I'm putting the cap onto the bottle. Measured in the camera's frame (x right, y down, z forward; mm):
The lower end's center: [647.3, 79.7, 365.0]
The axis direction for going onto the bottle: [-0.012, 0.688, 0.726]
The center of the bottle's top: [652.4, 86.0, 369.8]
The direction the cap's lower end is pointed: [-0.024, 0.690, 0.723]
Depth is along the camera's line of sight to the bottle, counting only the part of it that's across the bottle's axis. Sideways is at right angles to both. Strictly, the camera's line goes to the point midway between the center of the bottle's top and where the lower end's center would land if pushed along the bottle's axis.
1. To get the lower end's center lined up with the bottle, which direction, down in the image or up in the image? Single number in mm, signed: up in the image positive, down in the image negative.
-2.7
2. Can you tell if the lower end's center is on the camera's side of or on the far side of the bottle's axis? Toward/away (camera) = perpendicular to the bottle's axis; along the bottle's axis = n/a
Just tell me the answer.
Camera's side
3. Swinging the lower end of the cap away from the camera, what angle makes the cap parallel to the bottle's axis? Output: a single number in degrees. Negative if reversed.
1
